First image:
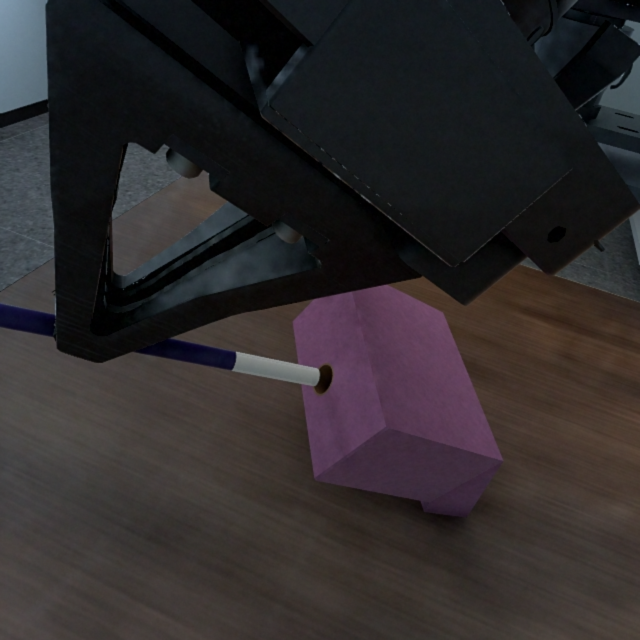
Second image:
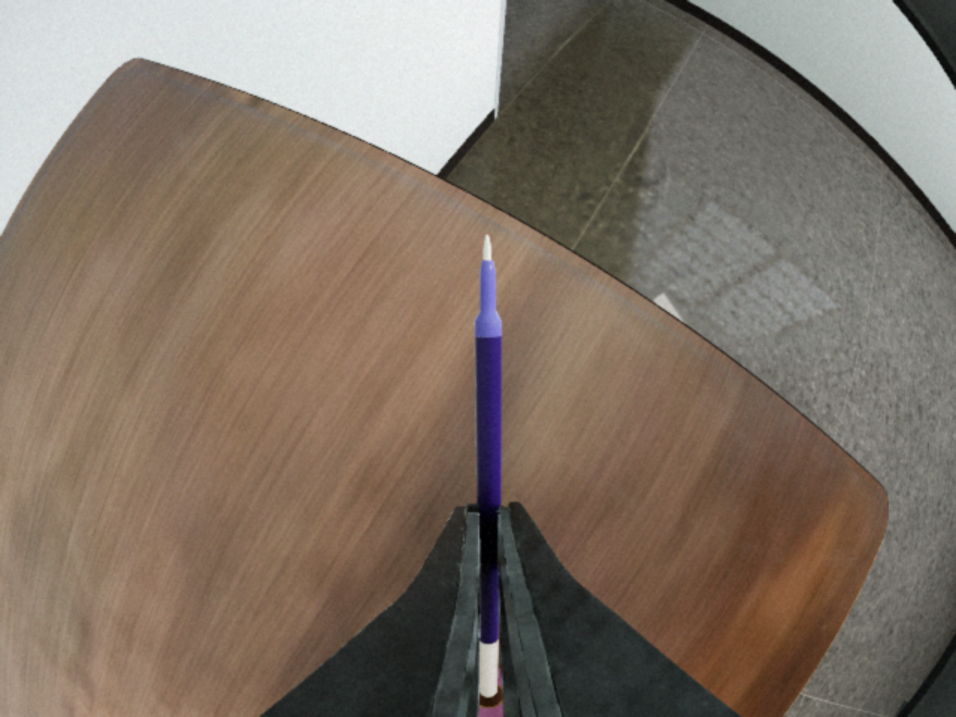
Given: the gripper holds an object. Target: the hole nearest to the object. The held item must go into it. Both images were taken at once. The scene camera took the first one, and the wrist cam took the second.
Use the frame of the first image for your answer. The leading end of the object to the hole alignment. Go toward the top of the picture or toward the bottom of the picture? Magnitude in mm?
0 mm
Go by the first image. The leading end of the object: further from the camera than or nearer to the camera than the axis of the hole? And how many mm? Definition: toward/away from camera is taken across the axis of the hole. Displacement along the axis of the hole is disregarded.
0 mm
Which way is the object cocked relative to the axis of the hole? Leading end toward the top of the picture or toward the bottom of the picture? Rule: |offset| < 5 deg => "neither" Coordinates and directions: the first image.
Up
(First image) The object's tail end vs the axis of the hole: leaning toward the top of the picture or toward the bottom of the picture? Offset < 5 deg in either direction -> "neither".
Down
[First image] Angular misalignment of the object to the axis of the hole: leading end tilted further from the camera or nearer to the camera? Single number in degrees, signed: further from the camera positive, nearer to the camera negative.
-6
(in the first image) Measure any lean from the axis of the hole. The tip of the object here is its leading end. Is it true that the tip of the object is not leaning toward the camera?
No
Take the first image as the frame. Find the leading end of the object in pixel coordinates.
(315, 377)
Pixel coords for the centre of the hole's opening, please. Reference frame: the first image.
(323, 379)
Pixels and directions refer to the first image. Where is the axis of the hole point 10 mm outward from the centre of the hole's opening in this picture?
(296, 370)
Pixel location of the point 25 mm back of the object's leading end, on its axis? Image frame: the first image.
(236, 361)
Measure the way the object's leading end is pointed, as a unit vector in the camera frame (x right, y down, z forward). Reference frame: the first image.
[0.87, 0.22, 0.45]
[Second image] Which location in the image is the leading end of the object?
(488, 690)
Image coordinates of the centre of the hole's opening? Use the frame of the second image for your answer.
(488, 695)
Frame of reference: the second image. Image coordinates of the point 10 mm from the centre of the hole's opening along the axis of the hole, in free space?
(488, 680)
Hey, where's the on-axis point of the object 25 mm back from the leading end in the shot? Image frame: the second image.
(488, 639)
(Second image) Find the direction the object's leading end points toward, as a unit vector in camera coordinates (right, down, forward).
[0.01, 0.99, 0.17]
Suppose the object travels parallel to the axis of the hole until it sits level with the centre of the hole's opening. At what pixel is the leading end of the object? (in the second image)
(488, 694)
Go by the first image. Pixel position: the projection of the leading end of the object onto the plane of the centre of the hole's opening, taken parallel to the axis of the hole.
(322, 379)
